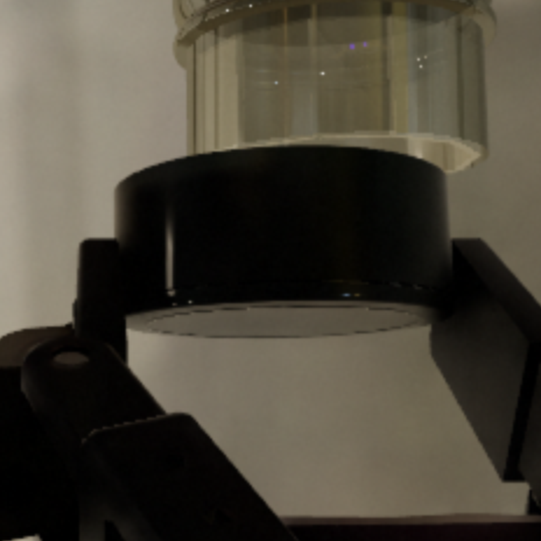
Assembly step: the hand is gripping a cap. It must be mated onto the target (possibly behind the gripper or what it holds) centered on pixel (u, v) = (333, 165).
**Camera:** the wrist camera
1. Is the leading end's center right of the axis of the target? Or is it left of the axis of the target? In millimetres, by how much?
Left, 9.7 mm
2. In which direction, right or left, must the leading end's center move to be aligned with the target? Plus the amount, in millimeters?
Right, 9.7 mm
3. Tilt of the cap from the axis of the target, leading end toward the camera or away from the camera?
Away
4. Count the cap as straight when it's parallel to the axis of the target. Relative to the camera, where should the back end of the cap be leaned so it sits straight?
Away from the camera
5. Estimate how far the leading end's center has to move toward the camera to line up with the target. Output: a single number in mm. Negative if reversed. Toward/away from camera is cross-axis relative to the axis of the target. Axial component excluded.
-8.9
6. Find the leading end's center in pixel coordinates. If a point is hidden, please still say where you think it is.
(276, 190)
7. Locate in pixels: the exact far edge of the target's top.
(331, 189)
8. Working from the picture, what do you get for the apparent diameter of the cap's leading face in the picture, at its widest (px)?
333 px
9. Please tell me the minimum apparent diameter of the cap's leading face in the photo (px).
80 px
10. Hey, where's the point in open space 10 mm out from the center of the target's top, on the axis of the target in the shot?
(335, 222)
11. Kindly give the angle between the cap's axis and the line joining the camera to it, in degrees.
76.2°
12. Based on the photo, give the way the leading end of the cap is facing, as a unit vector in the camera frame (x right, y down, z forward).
[-0.01, -0.99, 0.17]
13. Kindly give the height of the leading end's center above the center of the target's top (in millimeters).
5.5 mm
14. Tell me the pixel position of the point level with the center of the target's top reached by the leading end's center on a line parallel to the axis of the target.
(275, 158)
